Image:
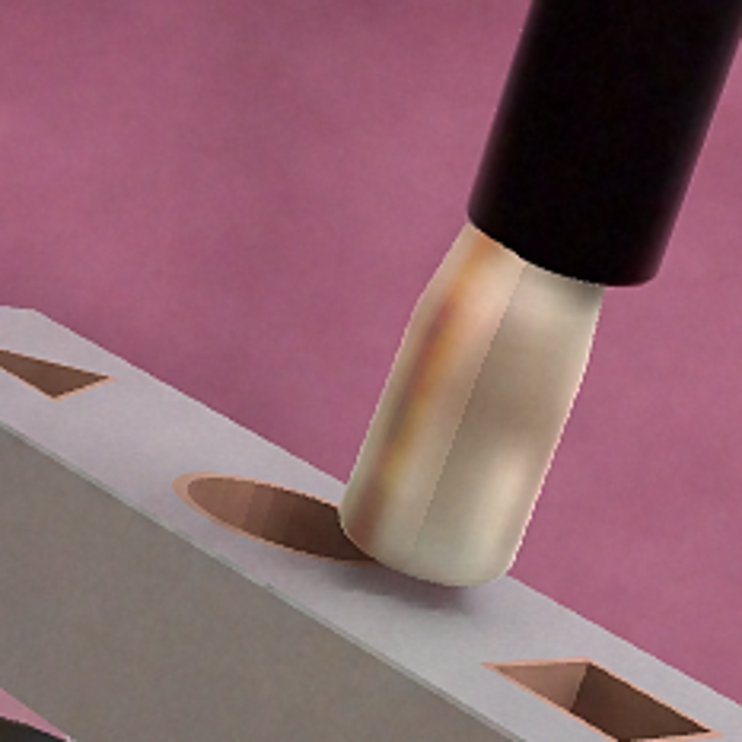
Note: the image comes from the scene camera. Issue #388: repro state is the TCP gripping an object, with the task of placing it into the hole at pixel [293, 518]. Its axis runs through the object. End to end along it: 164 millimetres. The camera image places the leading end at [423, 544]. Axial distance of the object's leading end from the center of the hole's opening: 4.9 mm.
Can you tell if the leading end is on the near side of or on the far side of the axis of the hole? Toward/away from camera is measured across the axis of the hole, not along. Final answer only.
near side

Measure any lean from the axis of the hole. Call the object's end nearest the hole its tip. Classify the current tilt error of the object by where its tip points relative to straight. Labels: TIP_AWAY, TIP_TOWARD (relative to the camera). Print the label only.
TIP_AWAY

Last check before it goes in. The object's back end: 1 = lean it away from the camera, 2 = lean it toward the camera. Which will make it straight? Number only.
1

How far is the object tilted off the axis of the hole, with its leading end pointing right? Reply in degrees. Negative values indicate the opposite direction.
0.9
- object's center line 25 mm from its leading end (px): [481, 372]
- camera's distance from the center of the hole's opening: 29.5 cm
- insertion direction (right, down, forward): [-0.33, 0.92, 0.20]
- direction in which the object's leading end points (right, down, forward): [-0.32, 0.86, 0.41]
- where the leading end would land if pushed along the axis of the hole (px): [411, 579]
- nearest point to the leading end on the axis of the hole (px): [304, 484]
